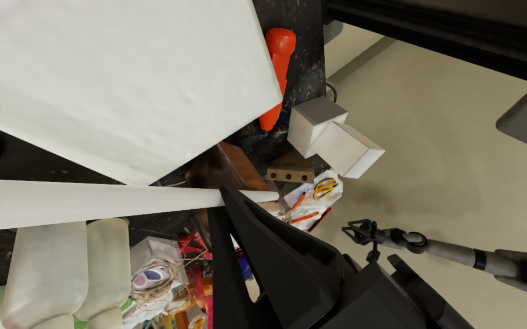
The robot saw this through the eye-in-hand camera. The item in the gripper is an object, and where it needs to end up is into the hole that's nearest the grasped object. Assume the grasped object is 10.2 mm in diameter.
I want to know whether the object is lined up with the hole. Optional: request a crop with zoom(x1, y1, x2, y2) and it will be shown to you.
zoom(230, 150, 330, 250)
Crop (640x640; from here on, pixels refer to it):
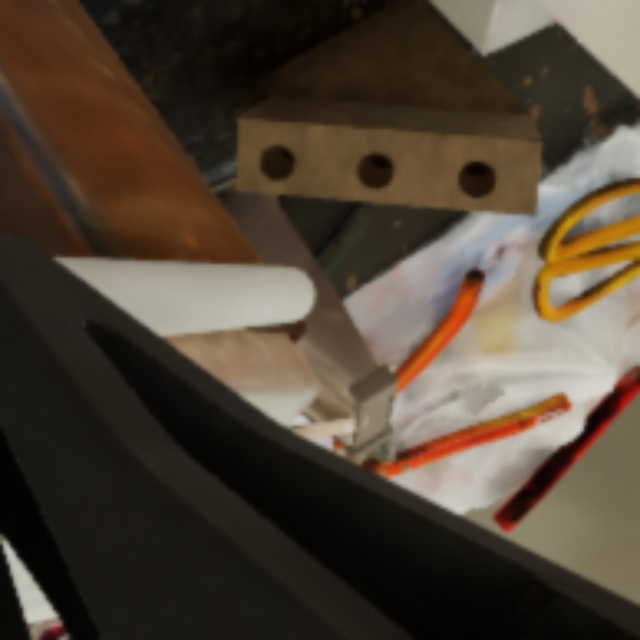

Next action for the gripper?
Tilt the object's rear end 8.5° to the right and 13.9° toward the bottom of the picture, pivoting on its leading end. Shift the object 5.5 mm to the right and 0.8 mm toward the top of the picture. Then push it straight in.
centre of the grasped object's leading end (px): (289,294)
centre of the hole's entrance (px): (375,171)
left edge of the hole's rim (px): (356,170)
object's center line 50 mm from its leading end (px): (195,297)
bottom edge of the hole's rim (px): (375,189)
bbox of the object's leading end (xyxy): [263, 267, 315, 322]
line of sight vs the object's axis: 16.6°
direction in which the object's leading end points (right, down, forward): [0.34, 0.15, 0.93]

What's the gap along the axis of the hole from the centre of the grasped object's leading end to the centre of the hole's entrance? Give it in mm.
Can't tell exactly from nearly end-on: probably 119 to 157 mm. A side view would settle it.
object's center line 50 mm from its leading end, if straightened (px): (240,382)
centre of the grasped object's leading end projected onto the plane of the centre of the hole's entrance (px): (356,173)
